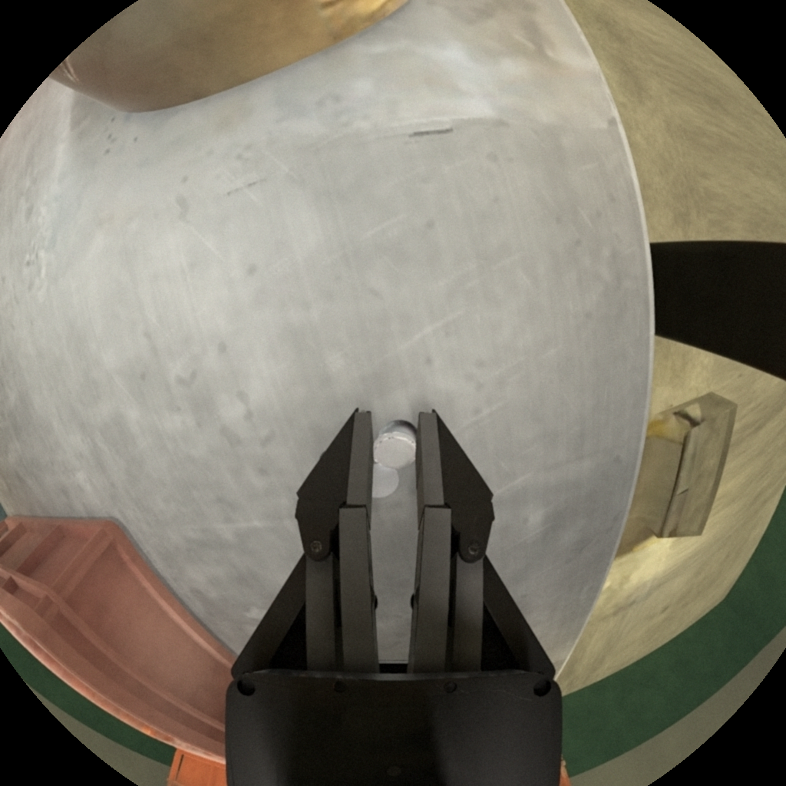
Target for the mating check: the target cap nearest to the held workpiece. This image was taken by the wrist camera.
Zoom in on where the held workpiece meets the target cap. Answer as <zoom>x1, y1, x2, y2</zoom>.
<zoom>340, 410, 440, 510</zoom>
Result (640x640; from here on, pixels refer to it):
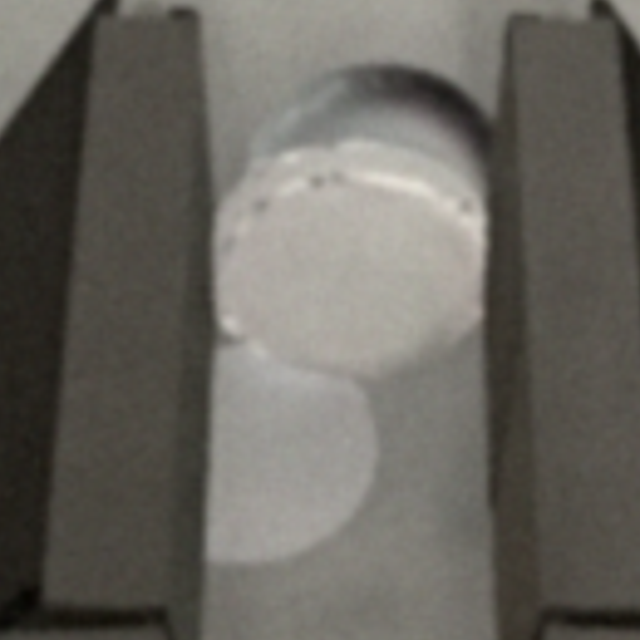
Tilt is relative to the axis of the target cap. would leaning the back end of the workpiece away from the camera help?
no
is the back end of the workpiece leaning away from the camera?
yes
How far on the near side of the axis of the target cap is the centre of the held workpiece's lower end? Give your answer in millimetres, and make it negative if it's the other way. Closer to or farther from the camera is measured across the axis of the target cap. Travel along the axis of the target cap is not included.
1.8
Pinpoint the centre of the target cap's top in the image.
(379, 199)
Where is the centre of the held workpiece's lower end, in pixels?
(350, 254)
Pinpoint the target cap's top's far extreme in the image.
(391, 315)
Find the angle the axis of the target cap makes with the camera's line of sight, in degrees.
27°
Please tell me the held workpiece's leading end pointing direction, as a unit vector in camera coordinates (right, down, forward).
[-0.04, -0.51, 0.86]
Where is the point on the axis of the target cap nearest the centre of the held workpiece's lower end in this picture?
(388, 274)
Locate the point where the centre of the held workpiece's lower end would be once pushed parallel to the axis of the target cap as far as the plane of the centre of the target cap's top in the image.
(343, 181)
